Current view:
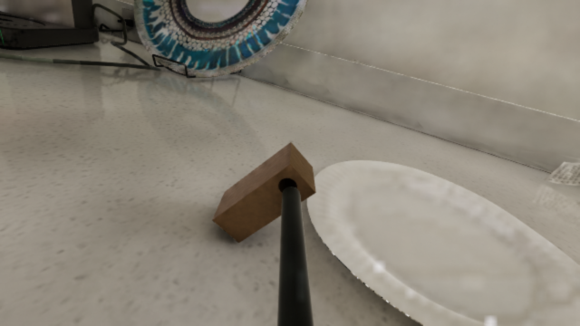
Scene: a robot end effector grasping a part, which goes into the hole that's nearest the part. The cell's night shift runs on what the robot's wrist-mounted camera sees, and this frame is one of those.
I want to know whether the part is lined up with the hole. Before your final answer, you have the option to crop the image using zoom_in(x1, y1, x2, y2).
zoom_in(240, 140, 340, 240)
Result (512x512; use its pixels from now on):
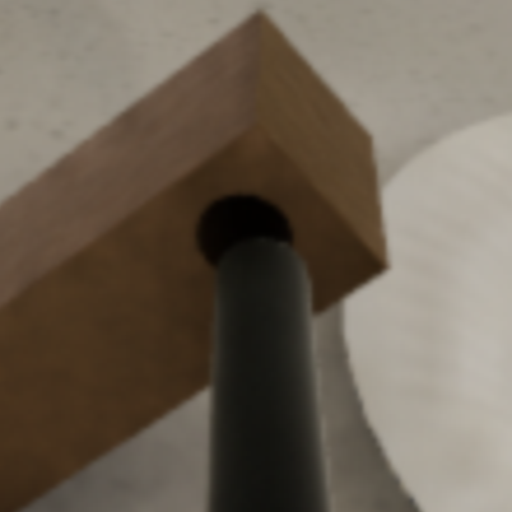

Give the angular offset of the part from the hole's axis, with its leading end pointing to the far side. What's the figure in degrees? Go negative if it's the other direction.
6.5

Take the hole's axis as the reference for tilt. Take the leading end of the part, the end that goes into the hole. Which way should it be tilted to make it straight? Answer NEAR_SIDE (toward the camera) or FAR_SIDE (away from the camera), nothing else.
NEAR_SIDE

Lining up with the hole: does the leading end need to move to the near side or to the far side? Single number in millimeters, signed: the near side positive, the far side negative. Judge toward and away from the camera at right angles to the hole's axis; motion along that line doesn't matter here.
-0.7

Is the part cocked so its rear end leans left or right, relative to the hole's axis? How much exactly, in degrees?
Right, 0.8°

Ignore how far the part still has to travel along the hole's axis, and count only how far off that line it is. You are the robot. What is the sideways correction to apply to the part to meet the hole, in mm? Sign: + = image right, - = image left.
-2.1 mm

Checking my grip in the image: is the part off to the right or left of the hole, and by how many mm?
Right, 2.1 mm
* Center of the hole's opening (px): (244, 236)
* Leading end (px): (261, 278)
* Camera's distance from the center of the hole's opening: 15.1 cm
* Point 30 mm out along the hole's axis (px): (236, 407)
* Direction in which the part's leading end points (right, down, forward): [0.00, -0.34, 0.94]
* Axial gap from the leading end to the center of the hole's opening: 9.5 mm
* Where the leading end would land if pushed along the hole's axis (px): (262, 231)
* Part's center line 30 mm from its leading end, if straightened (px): (258, 472)
